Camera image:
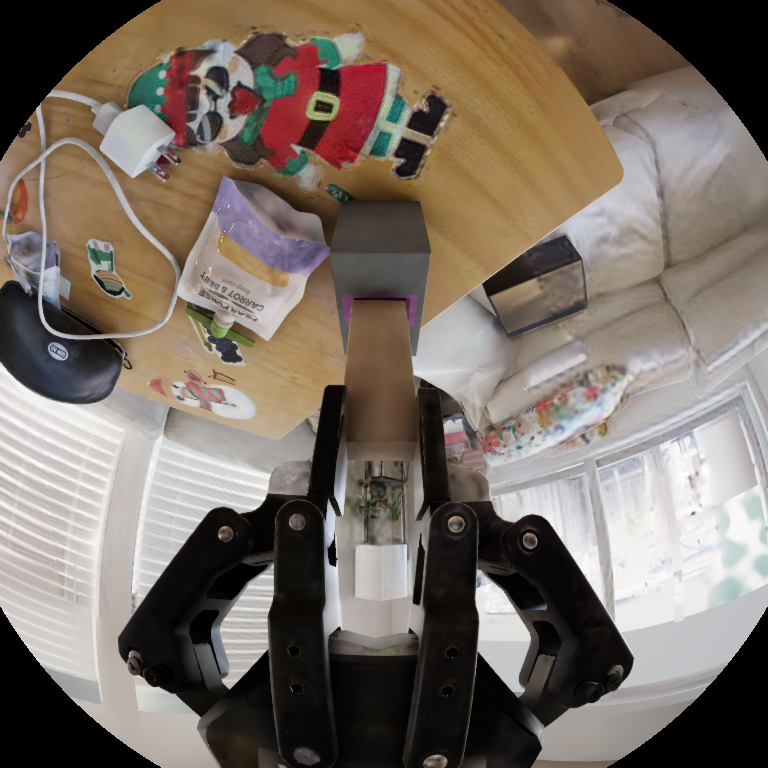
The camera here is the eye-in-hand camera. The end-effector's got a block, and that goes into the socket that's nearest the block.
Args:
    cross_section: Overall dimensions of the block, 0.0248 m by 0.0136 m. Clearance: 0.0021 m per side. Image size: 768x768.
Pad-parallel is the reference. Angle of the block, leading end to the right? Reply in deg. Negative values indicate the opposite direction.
-2
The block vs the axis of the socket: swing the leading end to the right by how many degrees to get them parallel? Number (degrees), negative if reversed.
1
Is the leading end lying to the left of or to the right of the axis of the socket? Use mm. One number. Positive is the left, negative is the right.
0.6
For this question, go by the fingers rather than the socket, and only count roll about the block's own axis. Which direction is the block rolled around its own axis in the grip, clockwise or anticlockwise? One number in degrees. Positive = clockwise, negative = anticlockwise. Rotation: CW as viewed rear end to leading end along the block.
1
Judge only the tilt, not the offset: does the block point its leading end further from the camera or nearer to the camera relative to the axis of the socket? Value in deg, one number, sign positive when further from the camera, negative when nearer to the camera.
9
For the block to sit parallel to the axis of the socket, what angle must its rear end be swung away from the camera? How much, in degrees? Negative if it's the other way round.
9
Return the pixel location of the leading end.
(378, 311)
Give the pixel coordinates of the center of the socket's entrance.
(379, 311)
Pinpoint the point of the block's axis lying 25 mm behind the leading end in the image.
(378, 346)
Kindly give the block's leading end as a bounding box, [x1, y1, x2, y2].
[352, 299, 405, 323]
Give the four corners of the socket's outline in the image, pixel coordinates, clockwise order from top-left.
(348, 298), (410, 298), (408, 323), (351, 323)
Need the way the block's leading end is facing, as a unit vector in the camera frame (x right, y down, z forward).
[-0.01, -0.76, 0.65]
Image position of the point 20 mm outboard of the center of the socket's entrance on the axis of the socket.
(379, 342)
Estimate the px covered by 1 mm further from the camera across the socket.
1.4
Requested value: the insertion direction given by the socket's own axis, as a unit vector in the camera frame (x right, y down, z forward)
[0.00, -0.85, 0.52]
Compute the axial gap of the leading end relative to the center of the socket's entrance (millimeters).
2.5 mm
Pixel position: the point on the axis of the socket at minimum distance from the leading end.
(379, 314)
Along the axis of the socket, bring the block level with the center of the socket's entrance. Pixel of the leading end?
(378, 308)
